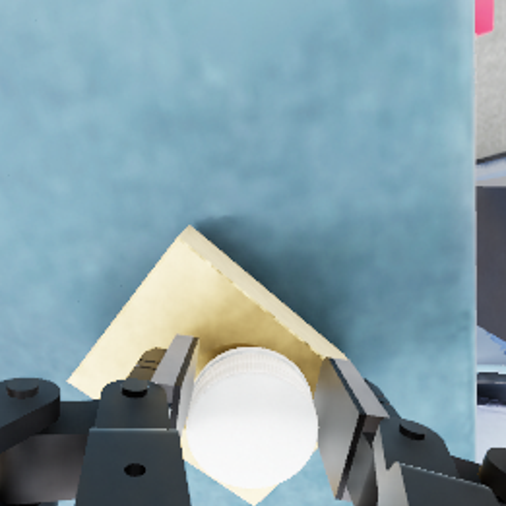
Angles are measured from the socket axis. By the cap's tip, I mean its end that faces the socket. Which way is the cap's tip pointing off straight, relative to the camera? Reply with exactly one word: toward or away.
away
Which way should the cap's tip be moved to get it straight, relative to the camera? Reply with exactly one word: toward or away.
toward
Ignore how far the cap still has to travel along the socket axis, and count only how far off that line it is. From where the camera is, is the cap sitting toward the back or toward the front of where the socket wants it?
front
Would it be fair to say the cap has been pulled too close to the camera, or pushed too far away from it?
pulled
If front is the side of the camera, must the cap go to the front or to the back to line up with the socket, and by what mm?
To the back, 1.2 mm.
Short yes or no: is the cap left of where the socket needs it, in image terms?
No
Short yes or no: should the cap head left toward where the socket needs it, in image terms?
Yes
